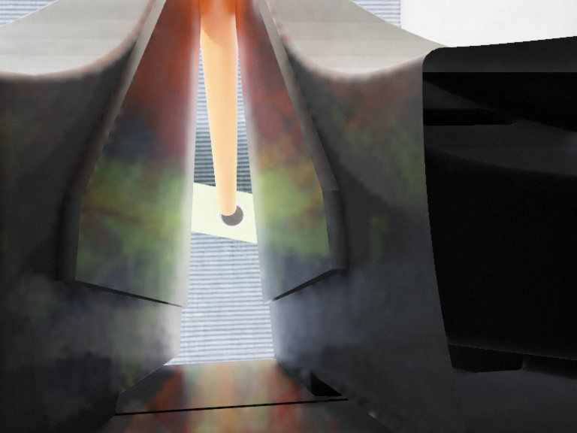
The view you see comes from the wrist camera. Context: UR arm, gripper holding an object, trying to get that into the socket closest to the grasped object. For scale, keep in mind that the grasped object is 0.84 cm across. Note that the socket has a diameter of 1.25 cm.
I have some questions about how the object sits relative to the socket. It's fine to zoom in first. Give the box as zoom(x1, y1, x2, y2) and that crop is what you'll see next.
zoom(170, 160, 270, 260)
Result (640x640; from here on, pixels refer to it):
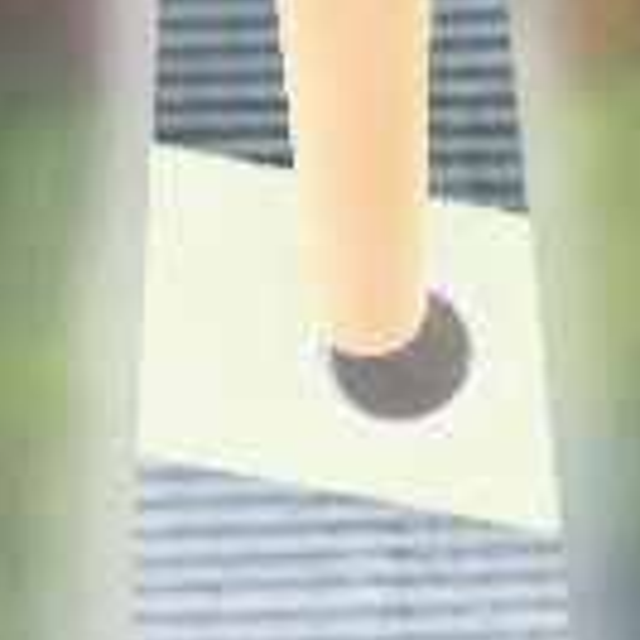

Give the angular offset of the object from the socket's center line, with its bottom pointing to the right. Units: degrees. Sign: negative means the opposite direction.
0

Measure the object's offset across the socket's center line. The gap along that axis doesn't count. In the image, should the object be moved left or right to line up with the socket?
Right

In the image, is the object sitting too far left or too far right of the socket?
Left

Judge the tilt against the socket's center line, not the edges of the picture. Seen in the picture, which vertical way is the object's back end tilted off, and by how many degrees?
Up, 14°

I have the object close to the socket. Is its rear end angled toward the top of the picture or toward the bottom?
Top

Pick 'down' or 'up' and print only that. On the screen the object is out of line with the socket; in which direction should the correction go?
down

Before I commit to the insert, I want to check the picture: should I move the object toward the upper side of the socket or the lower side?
Move it toward the lower side in the picture.
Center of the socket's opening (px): [396, 344]
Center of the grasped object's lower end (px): [368, 302]
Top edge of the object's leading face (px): [368, 247]
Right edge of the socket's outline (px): [475, 344]
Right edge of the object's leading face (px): [426, 302]
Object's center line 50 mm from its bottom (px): [357, 71]
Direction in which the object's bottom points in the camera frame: [-0.10, 0.26, 0.96]
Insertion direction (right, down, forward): [-0.09, 0.02, 1.00]

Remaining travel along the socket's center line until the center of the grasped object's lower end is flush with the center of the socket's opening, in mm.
Unclear when looking along the axis: roughly 2 to 31 mm. A look from the side would settle it.
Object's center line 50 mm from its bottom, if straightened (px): [351, 274]
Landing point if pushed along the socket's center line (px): [374, 312]
